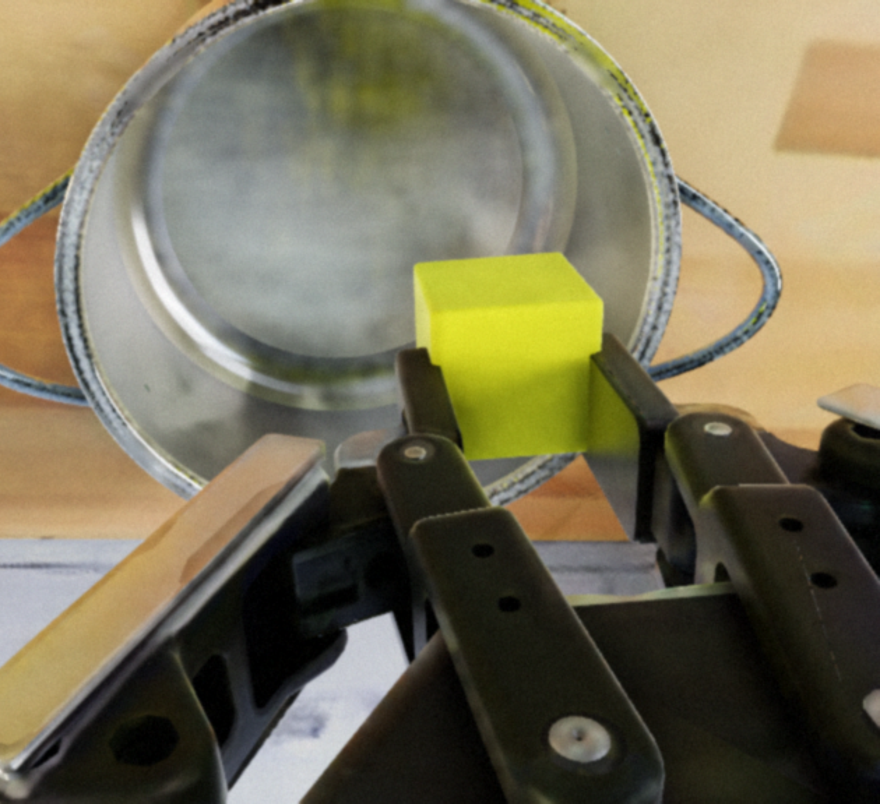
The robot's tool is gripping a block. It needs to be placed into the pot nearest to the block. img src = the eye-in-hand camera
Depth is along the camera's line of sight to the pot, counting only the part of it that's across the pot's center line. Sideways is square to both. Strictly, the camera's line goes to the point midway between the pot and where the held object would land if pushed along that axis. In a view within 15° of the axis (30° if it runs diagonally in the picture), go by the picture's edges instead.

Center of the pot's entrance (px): (375, 302)
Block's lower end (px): (487, 325)
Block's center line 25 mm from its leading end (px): (512, 376)
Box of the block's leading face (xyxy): [412, 250, 561, 396]
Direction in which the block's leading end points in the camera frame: [-0.03, -0.44, 0.90]
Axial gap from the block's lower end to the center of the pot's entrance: 11.7 mm
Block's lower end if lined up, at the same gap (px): (383, 328)
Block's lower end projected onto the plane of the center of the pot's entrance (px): (474, 300)
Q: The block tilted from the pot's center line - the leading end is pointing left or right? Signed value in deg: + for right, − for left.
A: 1
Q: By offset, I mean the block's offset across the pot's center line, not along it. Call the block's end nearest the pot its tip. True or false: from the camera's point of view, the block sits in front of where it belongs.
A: False
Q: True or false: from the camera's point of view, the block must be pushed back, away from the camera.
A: False
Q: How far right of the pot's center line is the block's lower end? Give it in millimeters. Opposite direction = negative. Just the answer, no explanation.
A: 19.5
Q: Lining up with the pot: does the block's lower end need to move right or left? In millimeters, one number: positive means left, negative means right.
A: 19.5
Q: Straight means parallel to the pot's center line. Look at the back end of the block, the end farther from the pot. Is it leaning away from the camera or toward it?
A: Toward it
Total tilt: 8 degrees
